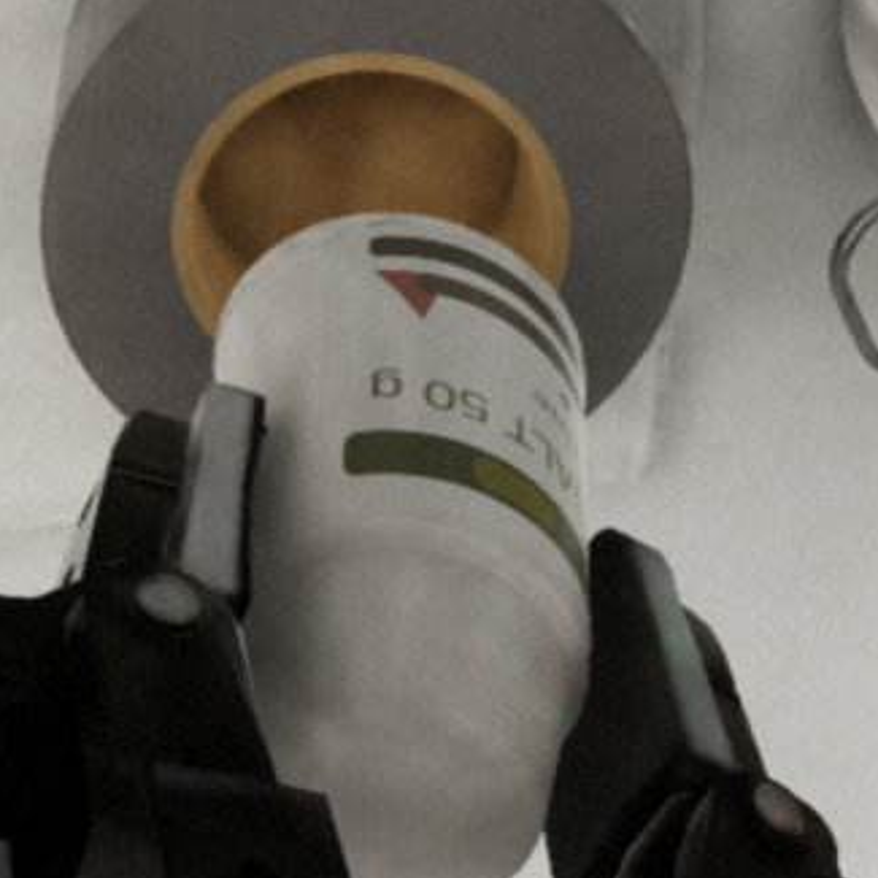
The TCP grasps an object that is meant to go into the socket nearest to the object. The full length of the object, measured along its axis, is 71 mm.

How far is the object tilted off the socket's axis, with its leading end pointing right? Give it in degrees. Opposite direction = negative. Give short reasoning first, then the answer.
Leading end at (400, 374)
50 mm back along its center line: (386, 671)
If it were straight, that would be at (457, 653)
The difference has a component of 73.7 px left
At about 10.41 px/mm, that's 73.7 / 10.41 = 7.1 mm
Its back end leans asin(7.1 / 50) = 8° that way, so its leading end points right
Answer: 8

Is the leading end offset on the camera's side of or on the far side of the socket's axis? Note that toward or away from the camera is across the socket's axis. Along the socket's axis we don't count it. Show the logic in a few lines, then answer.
Leading end at (400, 374), socket at (373, 243)
Gap along the axis ≈ 31.9 mm
Pushed straight in, it lands at (375, 249)
Its miss has a component of 6.7 px away from the camera
Scale that way ≈ 6.47 px/mm
Offset = 6.7 / 6.47 = 1.0 mm
Answer: far side

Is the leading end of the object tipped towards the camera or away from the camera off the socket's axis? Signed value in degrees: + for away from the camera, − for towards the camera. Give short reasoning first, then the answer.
If it were straight, the object would be seen about 33° from end-on
It's seen about 35° from end-on
Its back end leans 35 - 33 = 2° away from the camera, so its leading end points towards the camera
Answer: -2

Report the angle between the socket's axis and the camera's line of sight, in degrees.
28

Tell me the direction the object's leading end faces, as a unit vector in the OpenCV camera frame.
[0.01, -0.57, 0.82]

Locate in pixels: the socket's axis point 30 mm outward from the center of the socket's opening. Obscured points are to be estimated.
(397, 359)
